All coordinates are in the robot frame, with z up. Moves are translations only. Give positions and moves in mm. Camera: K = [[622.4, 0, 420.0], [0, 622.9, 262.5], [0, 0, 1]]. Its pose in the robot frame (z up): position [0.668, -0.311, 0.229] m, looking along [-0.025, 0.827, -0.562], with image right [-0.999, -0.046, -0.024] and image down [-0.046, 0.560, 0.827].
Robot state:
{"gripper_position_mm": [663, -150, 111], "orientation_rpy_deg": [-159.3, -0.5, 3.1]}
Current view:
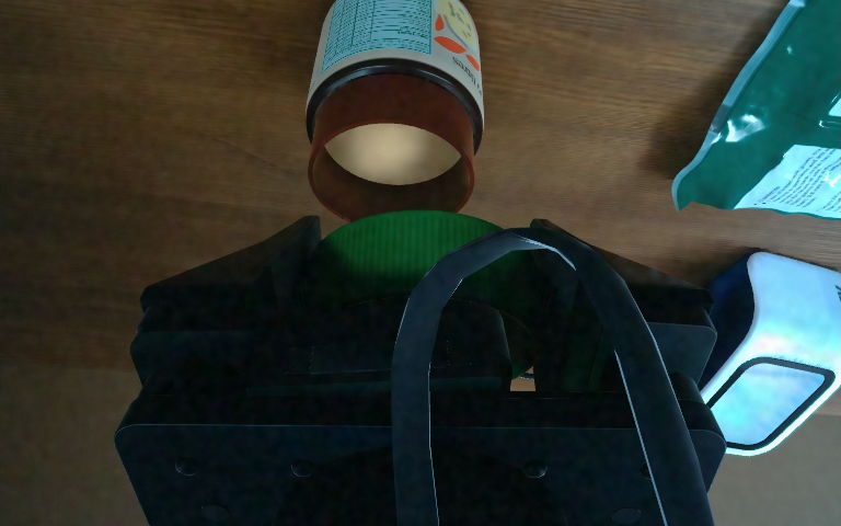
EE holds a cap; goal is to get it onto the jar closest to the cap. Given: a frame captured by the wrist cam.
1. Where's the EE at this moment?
[663, -150, 111]
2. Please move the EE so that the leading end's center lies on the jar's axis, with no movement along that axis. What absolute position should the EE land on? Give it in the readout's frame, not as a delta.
[675, -139, 111]
